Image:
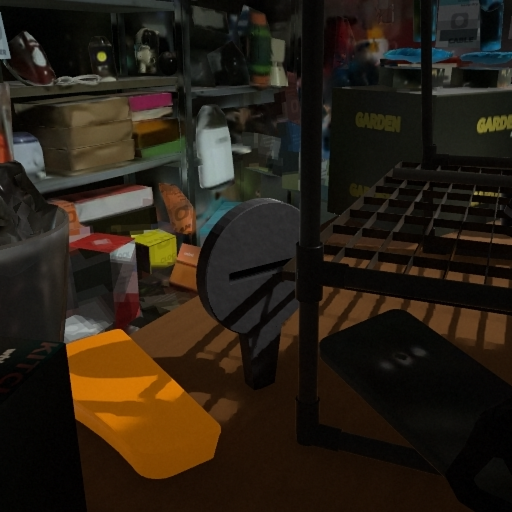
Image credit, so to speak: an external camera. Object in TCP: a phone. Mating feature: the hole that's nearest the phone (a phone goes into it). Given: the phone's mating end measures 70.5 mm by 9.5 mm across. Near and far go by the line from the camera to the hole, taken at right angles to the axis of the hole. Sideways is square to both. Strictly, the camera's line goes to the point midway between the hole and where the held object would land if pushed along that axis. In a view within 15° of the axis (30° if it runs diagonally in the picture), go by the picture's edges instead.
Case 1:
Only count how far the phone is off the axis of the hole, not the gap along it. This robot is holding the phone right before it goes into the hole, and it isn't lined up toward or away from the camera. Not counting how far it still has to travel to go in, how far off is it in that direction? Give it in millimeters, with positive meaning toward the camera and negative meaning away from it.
+13 mm
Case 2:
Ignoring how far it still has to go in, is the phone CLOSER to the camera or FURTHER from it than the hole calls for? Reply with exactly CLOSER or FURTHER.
CLOSER
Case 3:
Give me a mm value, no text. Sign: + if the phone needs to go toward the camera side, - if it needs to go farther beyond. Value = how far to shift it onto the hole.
-13
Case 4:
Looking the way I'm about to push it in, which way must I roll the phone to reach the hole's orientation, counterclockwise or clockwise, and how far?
Clockwise, 7.7°.
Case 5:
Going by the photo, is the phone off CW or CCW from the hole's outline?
It's off 7.7° CCW.
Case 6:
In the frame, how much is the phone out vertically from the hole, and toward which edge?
7 mm, toward the bottom edge
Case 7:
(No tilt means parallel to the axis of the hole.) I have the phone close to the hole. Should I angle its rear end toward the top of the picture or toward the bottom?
Top
